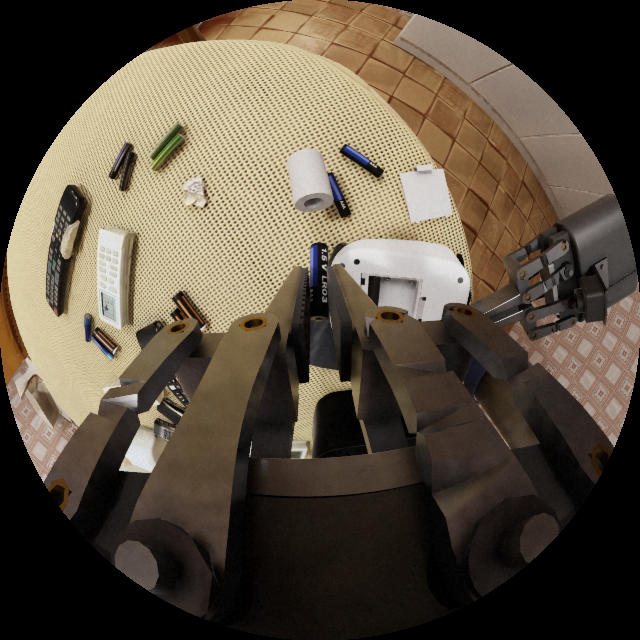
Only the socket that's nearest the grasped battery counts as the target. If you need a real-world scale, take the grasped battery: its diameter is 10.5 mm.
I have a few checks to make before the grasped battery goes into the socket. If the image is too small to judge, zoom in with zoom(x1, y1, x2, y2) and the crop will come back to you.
zoom(260, 180, 400, 320)
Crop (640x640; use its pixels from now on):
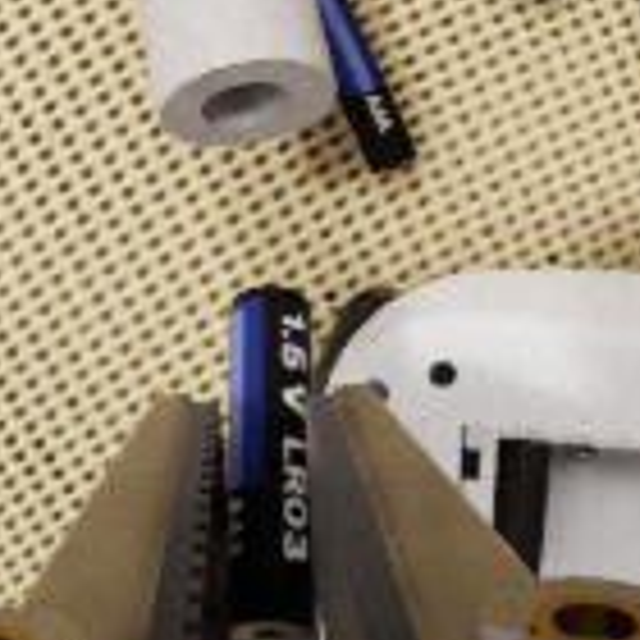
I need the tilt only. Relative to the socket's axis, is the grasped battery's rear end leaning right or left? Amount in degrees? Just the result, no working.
9° left
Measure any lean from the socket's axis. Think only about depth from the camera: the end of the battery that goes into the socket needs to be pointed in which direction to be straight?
Toward the camera
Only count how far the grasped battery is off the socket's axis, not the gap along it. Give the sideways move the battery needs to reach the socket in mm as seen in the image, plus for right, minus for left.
+2.3 mm
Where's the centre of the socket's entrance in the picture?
[247, 105]
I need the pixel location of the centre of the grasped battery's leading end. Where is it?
[270, 303]
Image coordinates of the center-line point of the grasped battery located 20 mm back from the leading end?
[270, 444]
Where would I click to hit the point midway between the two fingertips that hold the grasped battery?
[267, 486]
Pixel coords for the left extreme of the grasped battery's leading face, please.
[229, 306]
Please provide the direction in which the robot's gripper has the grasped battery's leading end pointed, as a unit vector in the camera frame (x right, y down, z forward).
[0.00, -0.97, 0.23]
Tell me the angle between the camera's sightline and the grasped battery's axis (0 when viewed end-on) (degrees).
58
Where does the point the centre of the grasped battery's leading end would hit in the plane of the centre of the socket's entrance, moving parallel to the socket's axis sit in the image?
[230, 107]
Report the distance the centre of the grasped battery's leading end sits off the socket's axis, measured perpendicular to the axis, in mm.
2.3
